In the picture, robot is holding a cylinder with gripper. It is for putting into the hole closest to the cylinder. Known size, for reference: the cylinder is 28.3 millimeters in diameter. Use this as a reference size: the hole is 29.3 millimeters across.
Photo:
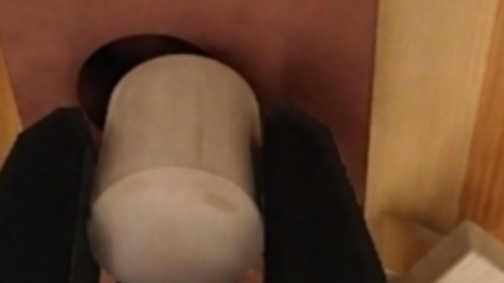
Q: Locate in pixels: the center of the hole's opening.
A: (151, 92)
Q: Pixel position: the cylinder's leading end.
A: (183, 114)
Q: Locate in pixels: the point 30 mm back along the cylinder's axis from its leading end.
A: (175, 236)
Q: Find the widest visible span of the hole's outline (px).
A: 151 px
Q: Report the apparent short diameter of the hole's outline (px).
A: 110 px
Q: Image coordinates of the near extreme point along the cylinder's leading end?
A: (187, 52)
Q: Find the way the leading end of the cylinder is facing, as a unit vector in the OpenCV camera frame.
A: [0.01, -0.48, 0.88]
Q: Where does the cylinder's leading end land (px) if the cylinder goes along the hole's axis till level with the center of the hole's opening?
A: (184, 93)
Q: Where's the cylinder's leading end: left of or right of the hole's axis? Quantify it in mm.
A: Right, 6 mm
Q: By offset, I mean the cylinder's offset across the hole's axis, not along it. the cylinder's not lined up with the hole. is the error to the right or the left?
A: to the right
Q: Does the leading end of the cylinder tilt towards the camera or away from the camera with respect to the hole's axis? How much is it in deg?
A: Away, 6 degrees
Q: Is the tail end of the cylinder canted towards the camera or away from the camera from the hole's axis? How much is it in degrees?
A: Towards, 6 degrees
